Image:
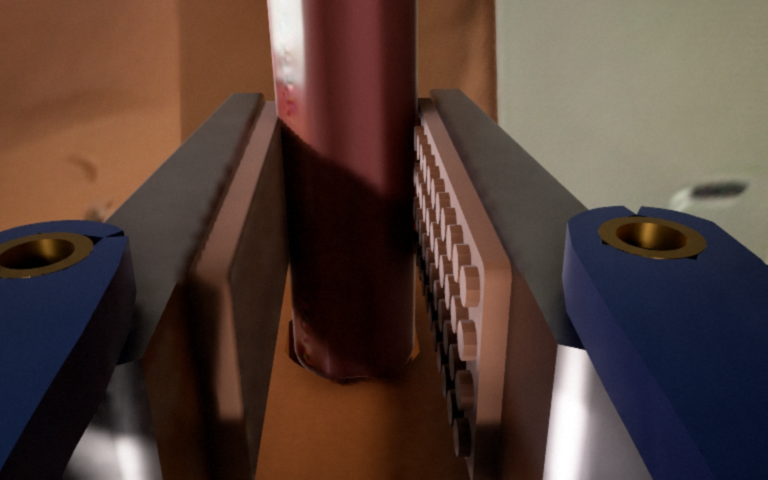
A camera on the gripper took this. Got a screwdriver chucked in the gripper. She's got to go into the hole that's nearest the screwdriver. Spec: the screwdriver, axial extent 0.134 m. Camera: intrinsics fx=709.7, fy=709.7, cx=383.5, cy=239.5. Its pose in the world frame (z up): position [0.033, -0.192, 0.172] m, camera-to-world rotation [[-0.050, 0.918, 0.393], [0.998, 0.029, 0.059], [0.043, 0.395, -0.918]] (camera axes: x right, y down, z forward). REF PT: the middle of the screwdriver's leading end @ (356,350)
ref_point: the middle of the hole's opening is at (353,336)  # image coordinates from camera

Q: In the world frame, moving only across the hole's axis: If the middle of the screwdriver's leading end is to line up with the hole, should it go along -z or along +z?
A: -z
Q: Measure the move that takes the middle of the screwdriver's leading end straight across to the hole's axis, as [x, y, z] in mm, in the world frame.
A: [0.0, -0.4, -5.4]
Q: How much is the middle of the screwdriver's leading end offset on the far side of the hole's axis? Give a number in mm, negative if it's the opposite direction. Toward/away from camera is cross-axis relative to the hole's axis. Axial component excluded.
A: -5.3
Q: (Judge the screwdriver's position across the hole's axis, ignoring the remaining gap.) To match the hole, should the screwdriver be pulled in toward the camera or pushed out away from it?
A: Pushed out
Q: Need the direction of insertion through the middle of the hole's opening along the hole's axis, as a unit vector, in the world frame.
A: [1.00, 0.00, 0.00]
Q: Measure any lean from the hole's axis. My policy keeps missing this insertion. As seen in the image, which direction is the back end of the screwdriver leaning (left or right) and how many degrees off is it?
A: Left, 4 degrees
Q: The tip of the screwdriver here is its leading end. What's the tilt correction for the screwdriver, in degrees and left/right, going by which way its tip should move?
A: 4° left
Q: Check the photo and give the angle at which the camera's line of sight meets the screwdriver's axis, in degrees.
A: 58 degrees
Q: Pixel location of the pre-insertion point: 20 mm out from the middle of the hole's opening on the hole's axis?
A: (358,221)
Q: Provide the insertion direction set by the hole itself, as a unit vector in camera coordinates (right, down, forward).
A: [-0.05, 0.92, 0.39]
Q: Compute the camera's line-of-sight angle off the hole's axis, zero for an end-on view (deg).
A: 59 degrees
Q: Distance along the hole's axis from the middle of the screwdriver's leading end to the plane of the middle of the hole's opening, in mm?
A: 0.7 mm
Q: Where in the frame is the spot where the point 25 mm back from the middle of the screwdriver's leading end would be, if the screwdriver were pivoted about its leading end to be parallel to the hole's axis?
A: (362,197)
